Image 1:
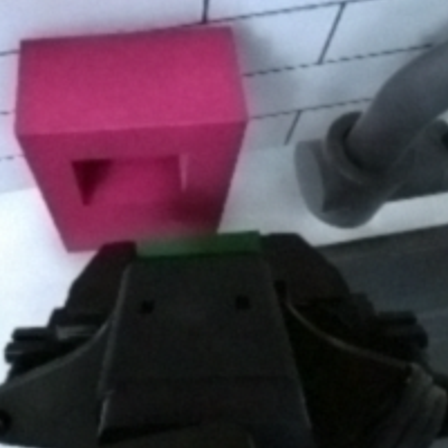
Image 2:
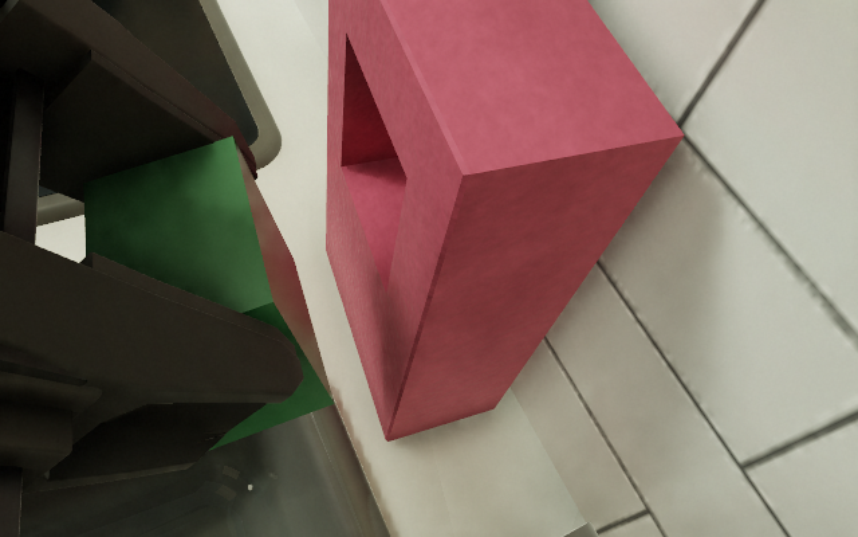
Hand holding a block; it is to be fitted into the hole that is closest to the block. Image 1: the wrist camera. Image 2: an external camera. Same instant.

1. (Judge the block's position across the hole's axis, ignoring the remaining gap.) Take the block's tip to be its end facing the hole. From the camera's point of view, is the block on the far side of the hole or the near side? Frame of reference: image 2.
The near side
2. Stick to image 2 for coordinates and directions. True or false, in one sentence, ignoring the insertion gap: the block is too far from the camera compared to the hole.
False, it is not too far from the camera.
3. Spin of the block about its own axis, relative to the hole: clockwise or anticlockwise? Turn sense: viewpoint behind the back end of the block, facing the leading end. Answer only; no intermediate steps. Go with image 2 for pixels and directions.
anticlockwise
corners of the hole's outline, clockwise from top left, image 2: (346, 32), (407, 178), (386, 294), (340, 166)
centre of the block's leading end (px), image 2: (286, 276)
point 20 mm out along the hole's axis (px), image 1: (134, 239)
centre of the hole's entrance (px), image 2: (367, 171)
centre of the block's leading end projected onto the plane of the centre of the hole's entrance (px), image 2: (397, 252)
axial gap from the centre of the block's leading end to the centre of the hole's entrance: 21.6 mm
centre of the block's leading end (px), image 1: (198, 240)
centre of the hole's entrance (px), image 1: (131, 181)
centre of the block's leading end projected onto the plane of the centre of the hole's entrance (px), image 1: (190, 178)
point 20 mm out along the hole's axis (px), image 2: (270, 188)
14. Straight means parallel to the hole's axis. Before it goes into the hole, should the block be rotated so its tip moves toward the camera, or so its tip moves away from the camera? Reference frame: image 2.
It should be rotated so its tip moves away from the camera.
